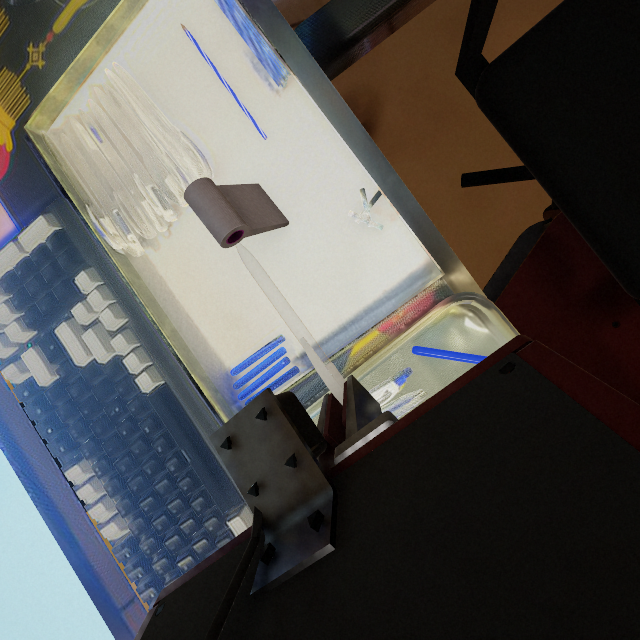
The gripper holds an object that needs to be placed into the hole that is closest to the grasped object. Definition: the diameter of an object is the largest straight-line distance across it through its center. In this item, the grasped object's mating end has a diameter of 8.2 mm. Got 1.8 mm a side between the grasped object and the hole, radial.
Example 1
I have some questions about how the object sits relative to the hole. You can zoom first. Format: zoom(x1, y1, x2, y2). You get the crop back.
zoom(210, 210, 310, 310)
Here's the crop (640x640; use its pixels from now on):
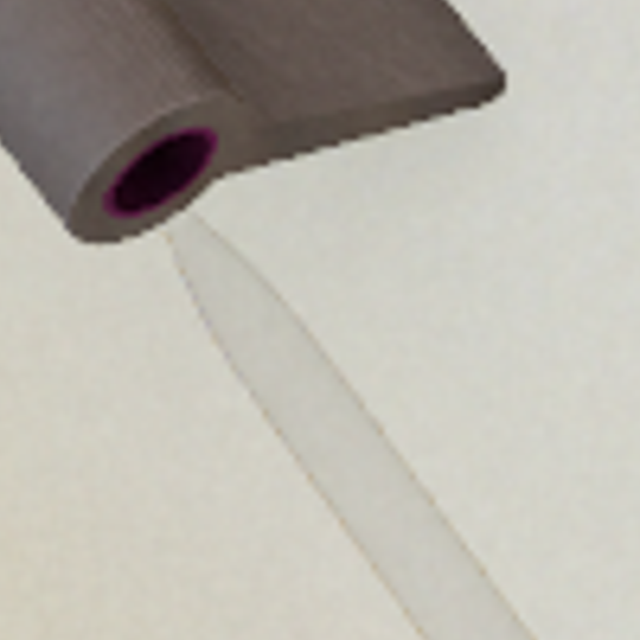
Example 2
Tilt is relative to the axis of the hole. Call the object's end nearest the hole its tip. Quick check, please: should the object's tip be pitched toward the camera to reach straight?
Yes
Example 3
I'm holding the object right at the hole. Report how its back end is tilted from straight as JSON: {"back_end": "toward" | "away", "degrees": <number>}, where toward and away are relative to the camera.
{"back_end": "toward", "degrees": 10}
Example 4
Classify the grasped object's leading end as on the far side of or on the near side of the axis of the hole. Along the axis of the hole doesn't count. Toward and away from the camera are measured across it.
Far side
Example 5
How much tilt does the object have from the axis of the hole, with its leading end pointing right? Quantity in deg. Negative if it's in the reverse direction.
2
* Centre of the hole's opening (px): (161, 173)
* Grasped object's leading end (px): (176, 218)
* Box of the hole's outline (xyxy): [112, 133, 209, 212]
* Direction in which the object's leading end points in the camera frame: [-0.58, -0.77, 0.26]
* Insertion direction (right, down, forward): [-0.62, -0.78, 0.08]
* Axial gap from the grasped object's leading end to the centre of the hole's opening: 2.5 mm
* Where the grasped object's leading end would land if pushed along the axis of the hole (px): (162, 200)
